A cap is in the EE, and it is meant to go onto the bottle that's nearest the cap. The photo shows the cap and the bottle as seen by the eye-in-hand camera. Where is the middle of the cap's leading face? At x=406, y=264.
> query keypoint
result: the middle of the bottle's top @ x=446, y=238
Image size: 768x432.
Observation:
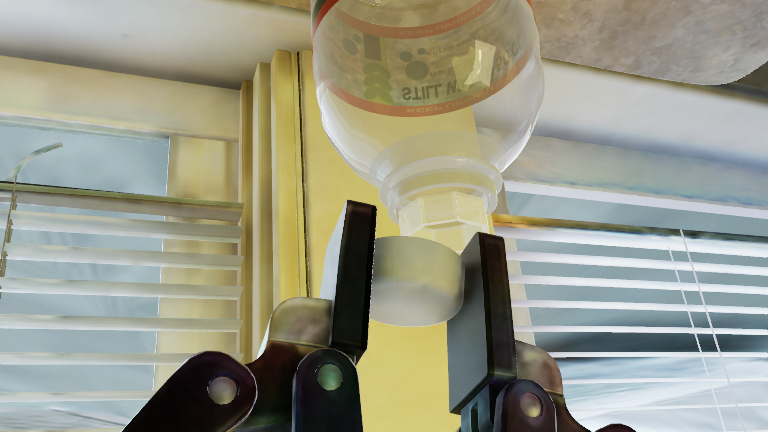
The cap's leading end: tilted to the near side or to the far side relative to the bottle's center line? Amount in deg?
Far side, 8 degrees
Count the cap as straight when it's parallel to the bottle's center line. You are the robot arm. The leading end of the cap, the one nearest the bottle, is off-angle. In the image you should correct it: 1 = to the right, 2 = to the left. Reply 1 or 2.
2
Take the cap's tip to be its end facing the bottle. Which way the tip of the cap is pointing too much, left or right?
It points too much to the right.
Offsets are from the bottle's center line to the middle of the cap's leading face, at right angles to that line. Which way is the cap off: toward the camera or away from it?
Toward the camera, 1.7 mm.
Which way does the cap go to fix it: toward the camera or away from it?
Away from the camera, 1.7 mm.
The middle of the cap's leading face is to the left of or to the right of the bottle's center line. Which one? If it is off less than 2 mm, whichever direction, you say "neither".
Left
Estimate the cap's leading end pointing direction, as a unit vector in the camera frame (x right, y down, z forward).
[0.09, -0.84, 0.54]
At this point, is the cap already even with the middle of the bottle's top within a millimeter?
No
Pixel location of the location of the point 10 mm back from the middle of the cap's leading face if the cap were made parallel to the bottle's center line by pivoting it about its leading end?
x=410, y=304
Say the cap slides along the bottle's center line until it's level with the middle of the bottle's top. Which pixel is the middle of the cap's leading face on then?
x=404, y=240
